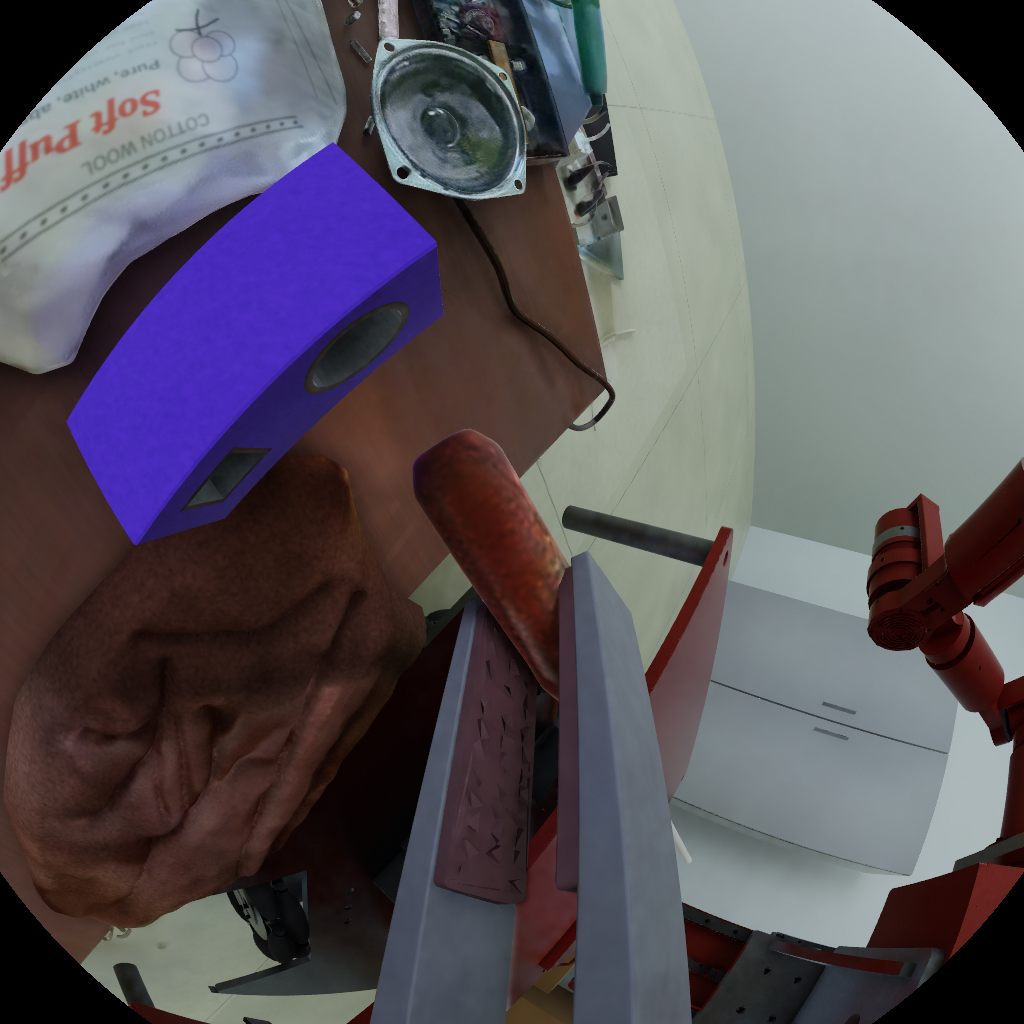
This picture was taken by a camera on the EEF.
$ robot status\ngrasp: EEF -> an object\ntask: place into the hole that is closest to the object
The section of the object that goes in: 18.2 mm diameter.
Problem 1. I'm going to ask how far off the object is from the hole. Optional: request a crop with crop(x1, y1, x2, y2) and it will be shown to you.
crop(280, 180, 830, 730)
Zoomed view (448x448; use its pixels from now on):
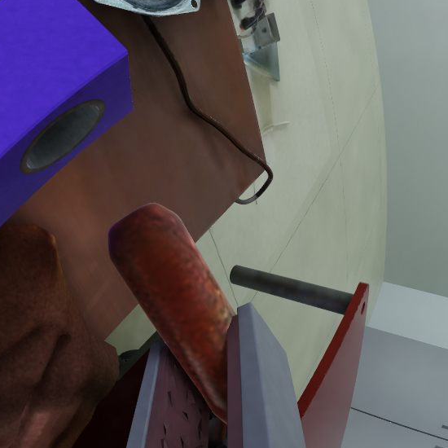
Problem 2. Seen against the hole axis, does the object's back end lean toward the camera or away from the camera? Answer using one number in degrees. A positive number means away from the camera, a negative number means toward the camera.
-1
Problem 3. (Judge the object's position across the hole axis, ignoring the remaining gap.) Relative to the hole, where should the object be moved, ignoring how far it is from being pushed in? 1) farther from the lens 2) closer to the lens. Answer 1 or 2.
1
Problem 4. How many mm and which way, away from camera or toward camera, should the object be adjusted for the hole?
2 mm away from the camera.
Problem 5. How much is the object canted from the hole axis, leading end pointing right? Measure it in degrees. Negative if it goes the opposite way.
9
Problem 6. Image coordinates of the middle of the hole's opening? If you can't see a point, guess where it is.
(63, 137)
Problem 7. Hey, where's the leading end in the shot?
(130, 214)
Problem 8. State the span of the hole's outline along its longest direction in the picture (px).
92 px
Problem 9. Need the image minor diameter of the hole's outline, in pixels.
30 px
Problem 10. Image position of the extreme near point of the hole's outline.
(52, 124)
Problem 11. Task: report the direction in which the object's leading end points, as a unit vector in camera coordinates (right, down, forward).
[-0.50, -0.85, -0.16]
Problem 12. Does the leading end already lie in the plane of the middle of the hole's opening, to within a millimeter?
no
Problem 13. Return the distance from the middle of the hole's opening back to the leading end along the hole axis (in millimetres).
25 mm
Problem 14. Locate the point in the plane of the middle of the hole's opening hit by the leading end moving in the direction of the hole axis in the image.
(63, 134)
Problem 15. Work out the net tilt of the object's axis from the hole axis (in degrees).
9°
